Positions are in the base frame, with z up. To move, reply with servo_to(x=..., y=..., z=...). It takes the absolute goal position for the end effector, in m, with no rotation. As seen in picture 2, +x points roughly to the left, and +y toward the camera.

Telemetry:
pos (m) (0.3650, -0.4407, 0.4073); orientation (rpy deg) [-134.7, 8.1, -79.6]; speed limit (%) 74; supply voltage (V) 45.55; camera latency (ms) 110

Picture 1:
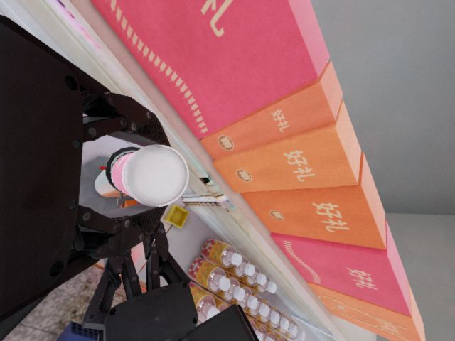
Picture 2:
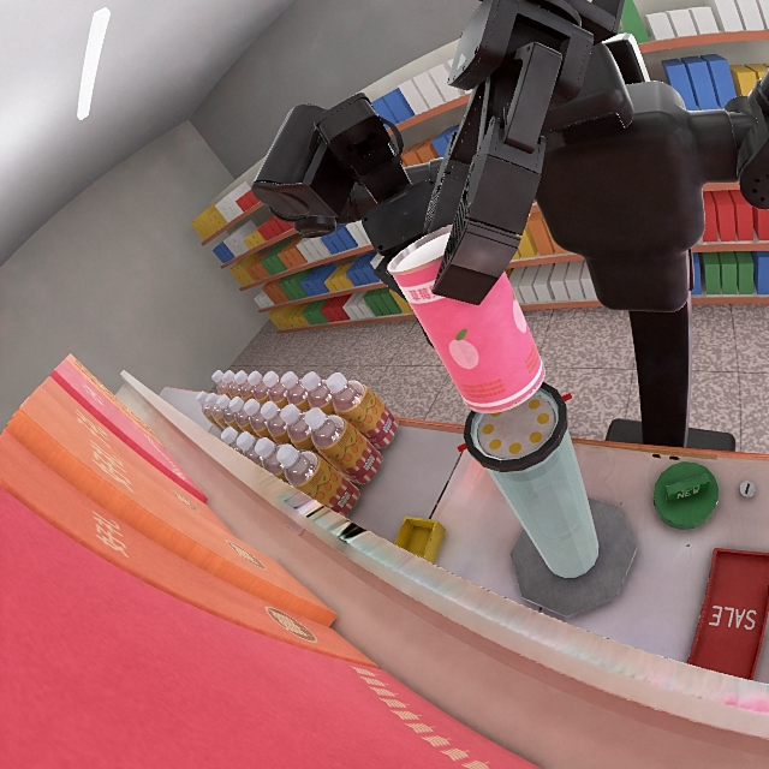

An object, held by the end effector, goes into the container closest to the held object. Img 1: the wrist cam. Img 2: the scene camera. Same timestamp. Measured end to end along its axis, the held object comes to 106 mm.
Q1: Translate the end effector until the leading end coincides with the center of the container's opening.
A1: servo_to(x=0.3684, y=-0.4298, z=0.3784)
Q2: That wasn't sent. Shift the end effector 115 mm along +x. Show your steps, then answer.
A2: Now at (0.3650, -0.4407, 0.4073)
Move by (0.1150, 0.0000, 0.0000)
x: 0.3650 + 0.1150 = 0.4800
y: -0.4407 + 0.0000 = -0.4407
z: 0.4073 + 0.0000 = 0.4073
Answer: servo_to(x=0.4800, y=-0.4407, z=0.4073)
